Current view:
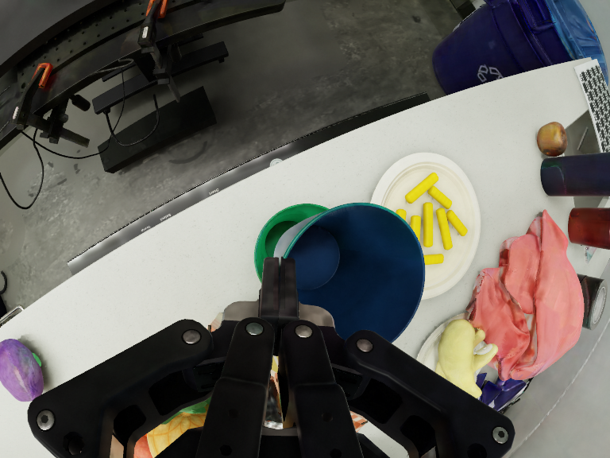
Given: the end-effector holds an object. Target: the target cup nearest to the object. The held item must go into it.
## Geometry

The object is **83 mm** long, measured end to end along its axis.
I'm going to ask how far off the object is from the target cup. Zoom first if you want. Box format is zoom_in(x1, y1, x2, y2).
zoom_in(200, 130, 400, 330)
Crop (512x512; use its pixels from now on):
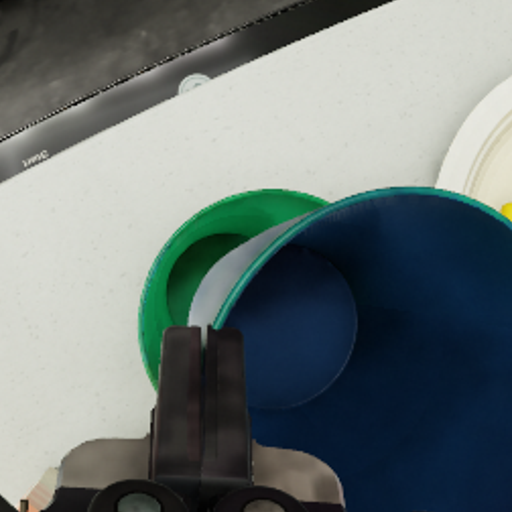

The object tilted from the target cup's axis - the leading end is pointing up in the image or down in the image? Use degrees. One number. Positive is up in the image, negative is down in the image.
1

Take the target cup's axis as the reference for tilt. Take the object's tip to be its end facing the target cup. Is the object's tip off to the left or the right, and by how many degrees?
The left, 3°

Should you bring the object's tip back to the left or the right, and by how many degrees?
The right, 3°

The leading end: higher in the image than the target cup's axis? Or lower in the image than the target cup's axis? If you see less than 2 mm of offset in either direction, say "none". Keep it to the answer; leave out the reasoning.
none

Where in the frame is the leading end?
[276, 326]

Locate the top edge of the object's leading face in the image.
[276, 236]

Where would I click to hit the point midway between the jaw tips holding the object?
[201, 373]

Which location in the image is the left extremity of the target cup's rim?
[142, 329]

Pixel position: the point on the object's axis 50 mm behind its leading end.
[341, 366]

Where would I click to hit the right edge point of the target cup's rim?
[395, 319]

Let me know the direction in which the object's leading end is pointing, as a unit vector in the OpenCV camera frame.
[-0.28, -0.08, 0.96]

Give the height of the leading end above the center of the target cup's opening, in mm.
4 mm

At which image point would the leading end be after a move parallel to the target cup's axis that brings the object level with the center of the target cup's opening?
[273, 324]
